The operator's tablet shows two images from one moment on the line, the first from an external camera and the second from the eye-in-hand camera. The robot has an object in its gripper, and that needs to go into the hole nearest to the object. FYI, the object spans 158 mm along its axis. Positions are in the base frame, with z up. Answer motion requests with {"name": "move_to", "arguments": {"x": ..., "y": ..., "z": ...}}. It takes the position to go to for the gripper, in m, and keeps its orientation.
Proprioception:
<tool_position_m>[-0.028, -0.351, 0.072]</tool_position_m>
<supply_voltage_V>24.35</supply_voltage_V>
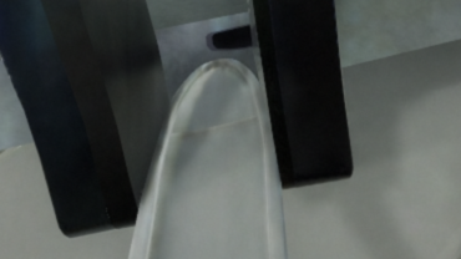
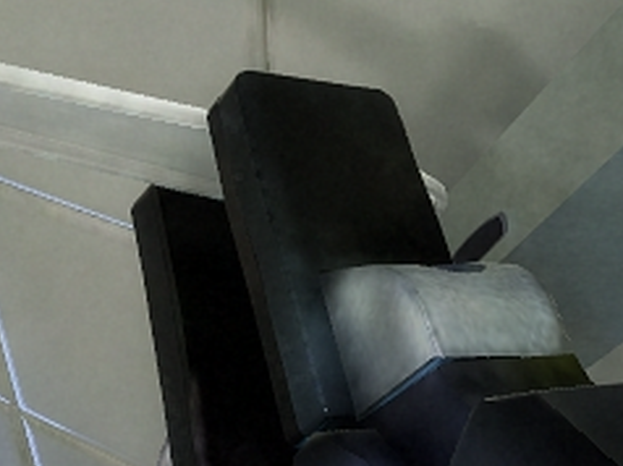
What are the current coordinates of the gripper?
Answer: [-0.028, -0.351, 0.072]
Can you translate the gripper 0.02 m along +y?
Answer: {"name": "move_to", "arguments": {"x": -0.028, "y": -0.331, "z": 0.072}}
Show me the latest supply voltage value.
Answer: 24.35 V
